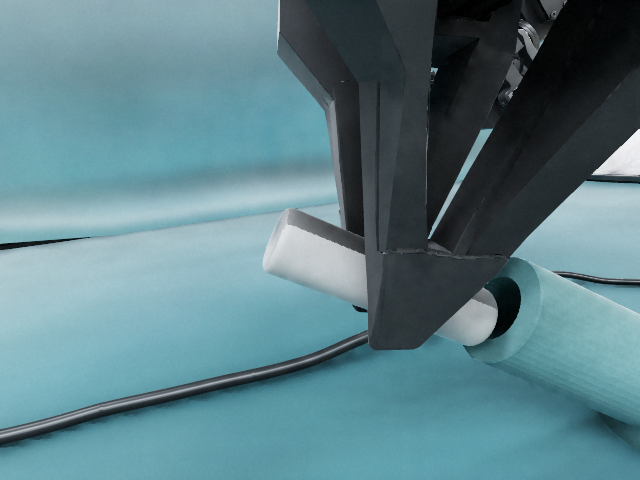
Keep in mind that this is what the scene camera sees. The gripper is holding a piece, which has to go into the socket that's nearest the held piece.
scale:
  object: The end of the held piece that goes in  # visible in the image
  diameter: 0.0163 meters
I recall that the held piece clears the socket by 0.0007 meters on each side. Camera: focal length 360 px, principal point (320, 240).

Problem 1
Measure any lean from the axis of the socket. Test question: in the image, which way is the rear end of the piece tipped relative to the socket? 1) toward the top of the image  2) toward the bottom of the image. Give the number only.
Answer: 2
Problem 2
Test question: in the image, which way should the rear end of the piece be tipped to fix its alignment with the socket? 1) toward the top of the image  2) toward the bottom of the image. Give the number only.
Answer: 1
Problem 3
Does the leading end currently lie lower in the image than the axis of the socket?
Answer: Yes
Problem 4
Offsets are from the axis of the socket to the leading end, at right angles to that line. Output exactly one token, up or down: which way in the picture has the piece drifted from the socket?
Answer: down
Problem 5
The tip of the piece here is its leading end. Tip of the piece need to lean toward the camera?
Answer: Yes
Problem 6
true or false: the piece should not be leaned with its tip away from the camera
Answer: true
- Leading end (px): (477, 317)
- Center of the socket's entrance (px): (494, 307)
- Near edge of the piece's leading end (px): (498, 327)
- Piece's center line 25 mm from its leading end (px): (398, 286)
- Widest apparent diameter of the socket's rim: 65 px
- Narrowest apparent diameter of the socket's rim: 44 px
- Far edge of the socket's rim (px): (475, 299)
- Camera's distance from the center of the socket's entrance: 10.9 cm
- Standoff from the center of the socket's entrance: 2.9 mm
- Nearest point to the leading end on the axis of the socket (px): (485, 303)
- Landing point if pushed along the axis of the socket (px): (486, 321)
